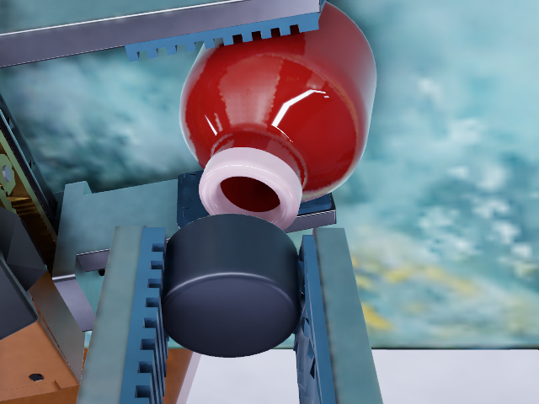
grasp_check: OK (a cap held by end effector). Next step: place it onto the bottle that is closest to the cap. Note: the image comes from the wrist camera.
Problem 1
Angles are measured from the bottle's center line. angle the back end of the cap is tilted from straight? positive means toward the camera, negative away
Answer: +7.4°

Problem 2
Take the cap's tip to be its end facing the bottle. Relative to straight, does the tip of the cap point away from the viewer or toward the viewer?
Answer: away

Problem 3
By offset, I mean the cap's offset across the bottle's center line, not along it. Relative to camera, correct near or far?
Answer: Far

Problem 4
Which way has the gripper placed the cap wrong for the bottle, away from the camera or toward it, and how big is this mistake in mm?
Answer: Toward the camera, 1.9 mm.

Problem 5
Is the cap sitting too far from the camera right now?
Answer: No

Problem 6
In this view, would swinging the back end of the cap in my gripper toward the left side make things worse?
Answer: No
